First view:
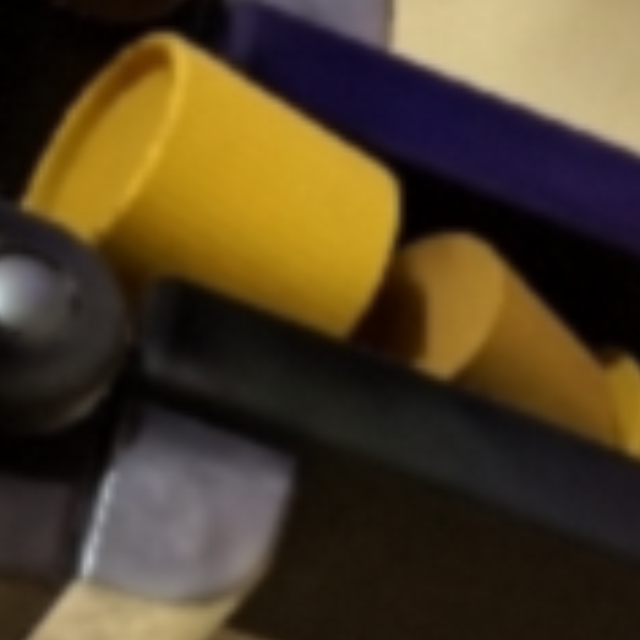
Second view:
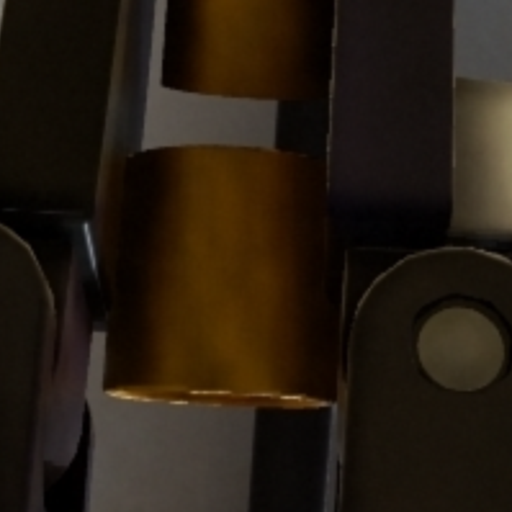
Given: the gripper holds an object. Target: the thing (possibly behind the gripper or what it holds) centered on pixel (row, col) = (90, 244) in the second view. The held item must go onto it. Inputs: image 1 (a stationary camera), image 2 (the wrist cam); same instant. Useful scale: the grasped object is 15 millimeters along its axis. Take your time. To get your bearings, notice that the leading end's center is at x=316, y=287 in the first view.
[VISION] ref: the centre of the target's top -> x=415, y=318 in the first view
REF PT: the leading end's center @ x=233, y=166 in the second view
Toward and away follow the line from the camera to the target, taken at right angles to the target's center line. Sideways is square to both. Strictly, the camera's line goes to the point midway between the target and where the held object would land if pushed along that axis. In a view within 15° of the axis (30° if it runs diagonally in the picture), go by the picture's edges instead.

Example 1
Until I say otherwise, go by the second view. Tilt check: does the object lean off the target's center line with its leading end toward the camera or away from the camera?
Away
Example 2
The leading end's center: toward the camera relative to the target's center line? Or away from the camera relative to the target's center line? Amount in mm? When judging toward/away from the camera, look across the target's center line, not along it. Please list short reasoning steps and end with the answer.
The second view: leading end at x=233, y=166, target at x=244, y=90
The first view: leading end at x=316, y=287, target at x=415, y=318
Let g be the gap along the axis, d the offset away from the second view's camera, and s the offset to the right in the second view
s ≈ -0.4 mm
In the second view it looks 5.2 mm out along the axis: 1.0 g - 0.09 d = 5.2
In the first view it looks -2.8 mm across the axis (right is positive): 0.73 d + 0.69 s = -2.8
Solving: g = 4.9 mm, d = -3.5 mm
Answer: Toward, 3.5 mm
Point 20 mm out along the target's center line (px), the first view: x=213, y=110
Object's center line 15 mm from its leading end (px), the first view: x=100, y=155
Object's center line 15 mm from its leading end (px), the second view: x=220, y=395
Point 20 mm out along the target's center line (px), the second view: x=223, y=375
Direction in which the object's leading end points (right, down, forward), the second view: [0.04, -0.96, 0.29]
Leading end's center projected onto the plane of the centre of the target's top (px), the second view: x=238, y=94
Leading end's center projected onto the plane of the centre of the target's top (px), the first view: x=363, y=334
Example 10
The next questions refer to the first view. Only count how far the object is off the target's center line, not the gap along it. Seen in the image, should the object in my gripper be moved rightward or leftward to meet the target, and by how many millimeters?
Rightward, 2.7 mm
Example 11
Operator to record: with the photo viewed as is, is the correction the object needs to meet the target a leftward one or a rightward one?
Rightward
